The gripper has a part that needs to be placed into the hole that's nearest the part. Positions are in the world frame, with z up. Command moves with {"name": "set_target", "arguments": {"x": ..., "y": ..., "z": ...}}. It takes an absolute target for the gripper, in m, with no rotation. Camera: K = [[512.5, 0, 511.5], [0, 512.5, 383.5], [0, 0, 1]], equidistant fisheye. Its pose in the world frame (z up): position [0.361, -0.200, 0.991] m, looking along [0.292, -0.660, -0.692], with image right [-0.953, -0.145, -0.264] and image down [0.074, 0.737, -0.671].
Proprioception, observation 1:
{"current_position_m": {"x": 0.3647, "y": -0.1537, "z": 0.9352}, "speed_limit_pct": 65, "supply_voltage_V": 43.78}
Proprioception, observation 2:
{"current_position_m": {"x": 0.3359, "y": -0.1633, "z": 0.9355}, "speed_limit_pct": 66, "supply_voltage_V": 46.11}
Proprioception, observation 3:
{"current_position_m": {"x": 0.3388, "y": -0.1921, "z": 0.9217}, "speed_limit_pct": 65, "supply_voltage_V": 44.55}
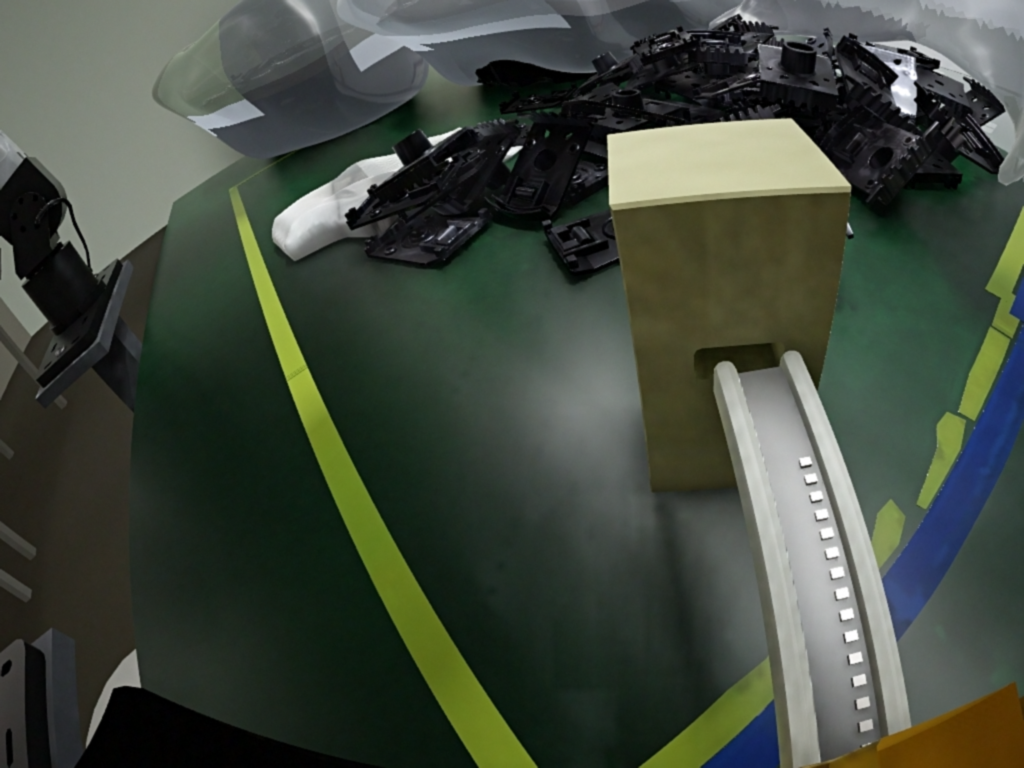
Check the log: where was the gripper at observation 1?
{"x": 0.3647, "y": -0.1537, "z": 0.9352}
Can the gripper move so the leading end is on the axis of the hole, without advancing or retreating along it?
{"name": "set_target", "arguments": {"x": 0.3410, "y": -0.1921, "z": 0.9203}}
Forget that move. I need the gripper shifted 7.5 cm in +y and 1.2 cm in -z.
{"name": "set_target", "arguments": {"x": 0.3388, "y": -0.1171, "z": 0.9097}}
